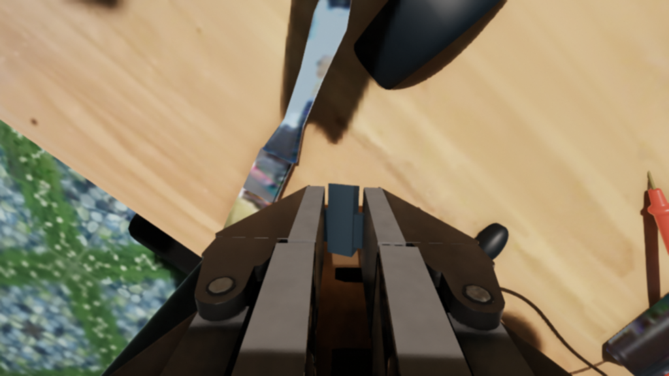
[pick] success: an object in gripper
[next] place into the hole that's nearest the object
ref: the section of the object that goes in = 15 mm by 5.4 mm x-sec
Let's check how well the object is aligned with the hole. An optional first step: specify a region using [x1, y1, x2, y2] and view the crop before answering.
[240, 176, 440, 376]
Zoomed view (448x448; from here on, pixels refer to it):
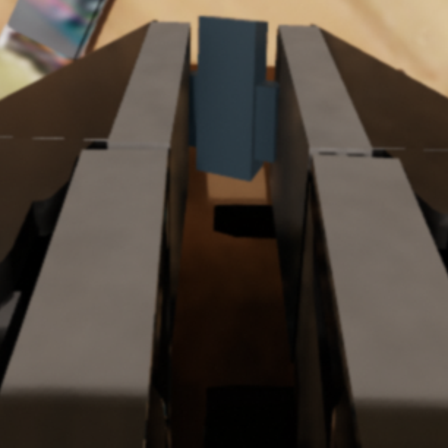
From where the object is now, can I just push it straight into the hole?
No. Swing the object's back end 7.4 degrees closer to the camera, pivoting on its leading end. Twist it 23.5 degrees counterclockwise, as seen from its back end. Shift the object 6.7 mm right and 6.7 mm farther from the camera. Then push it straight in.
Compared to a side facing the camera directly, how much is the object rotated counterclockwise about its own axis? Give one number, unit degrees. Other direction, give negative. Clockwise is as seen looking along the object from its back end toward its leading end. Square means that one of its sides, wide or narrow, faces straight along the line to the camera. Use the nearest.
-22.8
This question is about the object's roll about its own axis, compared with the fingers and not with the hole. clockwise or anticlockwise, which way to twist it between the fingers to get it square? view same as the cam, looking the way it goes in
anticlockwise
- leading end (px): [229, 169]
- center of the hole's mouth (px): [269, 221]
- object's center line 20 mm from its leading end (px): [233, 43]
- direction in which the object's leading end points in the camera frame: [-0.02, 0.98, 0.18]
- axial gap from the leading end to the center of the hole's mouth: 13.6 mm
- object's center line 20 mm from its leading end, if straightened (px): [232, 48]
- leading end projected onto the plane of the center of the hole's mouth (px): [227, 243]
